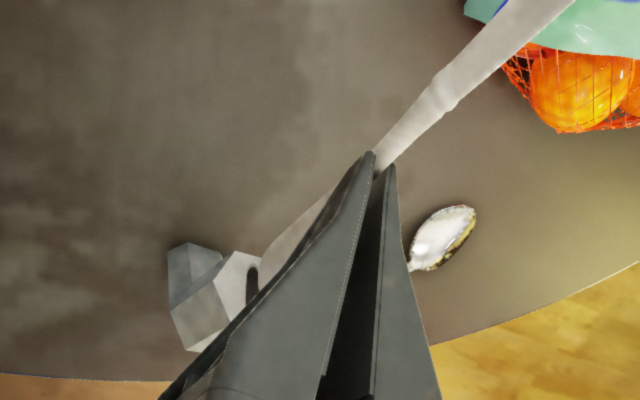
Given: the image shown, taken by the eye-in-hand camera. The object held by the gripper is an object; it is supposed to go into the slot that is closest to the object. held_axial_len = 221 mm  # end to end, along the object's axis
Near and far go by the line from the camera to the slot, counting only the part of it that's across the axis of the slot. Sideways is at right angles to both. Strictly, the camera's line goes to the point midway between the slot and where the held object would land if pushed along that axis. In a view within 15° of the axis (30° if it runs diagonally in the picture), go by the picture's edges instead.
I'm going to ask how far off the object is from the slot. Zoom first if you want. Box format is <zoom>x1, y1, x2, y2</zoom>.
<zoom>190, 240, 310, 360</zoom>
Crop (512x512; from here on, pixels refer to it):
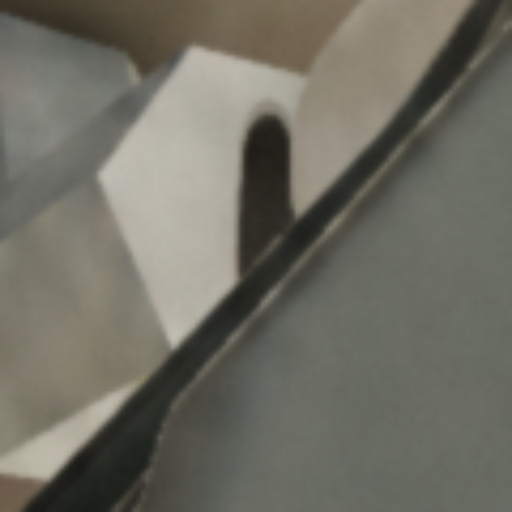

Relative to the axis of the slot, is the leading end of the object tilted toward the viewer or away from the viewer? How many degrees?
away, 2 degrees

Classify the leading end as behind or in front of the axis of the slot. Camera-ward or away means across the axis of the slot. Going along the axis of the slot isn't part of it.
in front

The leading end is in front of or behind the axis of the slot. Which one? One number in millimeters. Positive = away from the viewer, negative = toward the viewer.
-4.7

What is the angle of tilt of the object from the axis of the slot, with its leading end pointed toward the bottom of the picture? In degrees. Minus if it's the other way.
8

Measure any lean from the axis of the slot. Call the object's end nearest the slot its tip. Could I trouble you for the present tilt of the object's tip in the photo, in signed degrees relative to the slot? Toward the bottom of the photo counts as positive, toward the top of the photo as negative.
+8°
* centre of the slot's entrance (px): (266, 213)
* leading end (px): (300, 178)
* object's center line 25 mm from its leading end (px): (419, 53)
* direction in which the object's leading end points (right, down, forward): [-0.49, 0.54, 0.69]
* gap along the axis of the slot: 14.0 mm
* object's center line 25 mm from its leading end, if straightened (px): (448, 83)
